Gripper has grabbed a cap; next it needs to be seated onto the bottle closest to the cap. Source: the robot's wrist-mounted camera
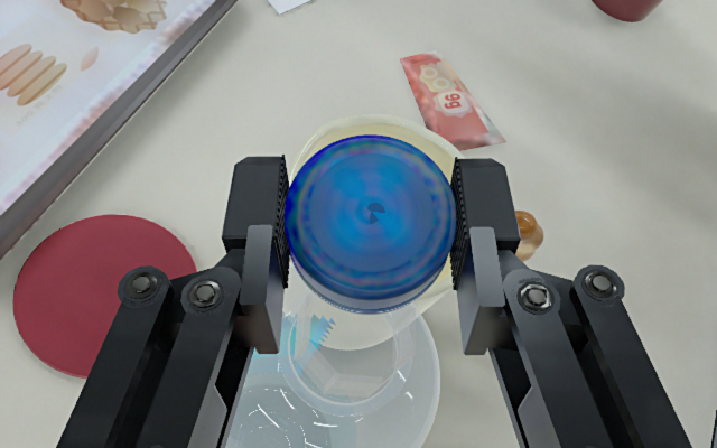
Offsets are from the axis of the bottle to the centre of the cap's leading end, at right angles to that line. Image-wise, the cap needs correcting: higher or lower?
Lower
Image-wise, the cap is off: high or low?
High
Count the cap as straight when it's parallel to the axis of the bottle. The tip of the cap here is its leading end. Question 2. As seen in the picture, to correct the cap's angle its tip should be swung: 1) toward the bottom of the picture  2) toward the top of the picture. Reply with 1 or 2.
1
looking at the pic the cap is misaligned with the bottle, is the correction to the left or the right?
to the right
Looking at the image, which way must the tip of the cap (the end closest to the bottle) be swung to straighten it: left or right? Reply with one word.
left
